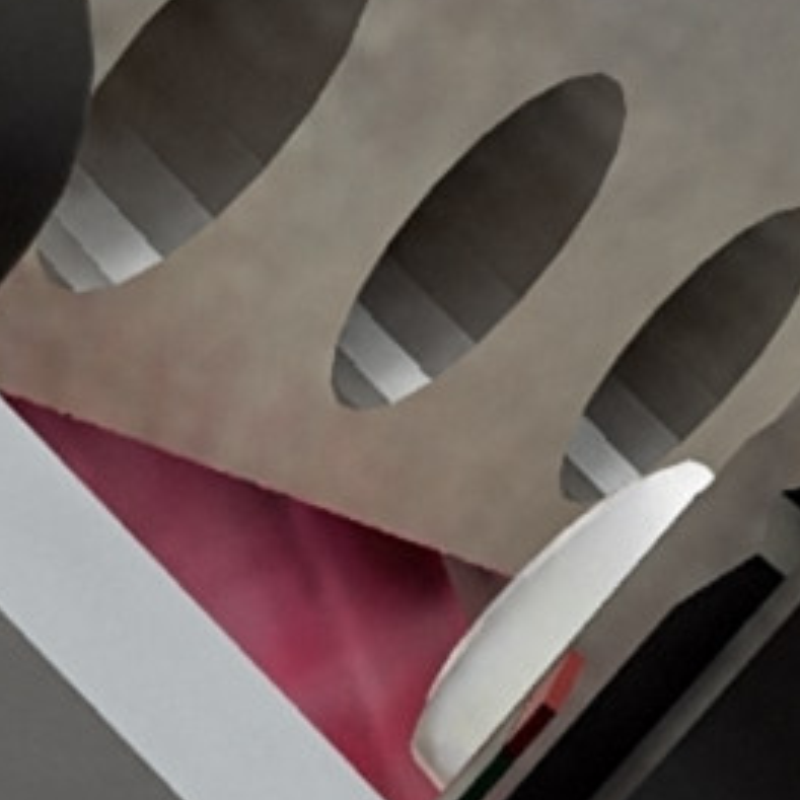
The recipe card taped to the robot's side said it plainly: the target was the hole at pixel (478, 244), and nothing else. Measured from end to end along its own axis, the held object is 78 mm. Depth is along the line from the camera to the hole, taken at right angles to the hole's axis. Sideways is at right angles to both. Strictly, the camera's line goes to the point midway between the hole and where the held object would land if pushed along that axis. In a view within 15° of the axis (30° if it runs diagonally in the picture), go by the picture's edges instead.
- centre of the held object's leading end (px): x=544, y=597
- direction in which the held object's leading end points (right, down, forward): [-0.63, -0.68, 0.37]
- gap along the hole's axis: 19 mm
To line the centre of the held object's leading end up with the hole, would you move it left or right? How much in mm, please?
right, 12 mm
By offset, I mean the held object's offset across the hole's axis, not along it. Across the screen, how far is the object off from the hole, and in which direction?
12 mm to the left
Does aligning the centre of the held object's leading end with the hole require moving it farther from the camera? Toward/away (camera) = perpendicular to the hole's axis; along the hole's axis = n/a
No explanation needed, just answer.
no
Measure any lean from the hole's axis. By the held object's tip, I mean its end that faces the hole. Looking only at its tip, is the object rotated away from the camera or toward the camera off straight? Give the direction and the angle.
Toward the camera, 10°
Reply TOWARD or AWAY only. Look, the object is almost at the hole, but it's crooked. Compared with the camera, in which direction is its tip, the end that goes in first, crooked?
TOWARD
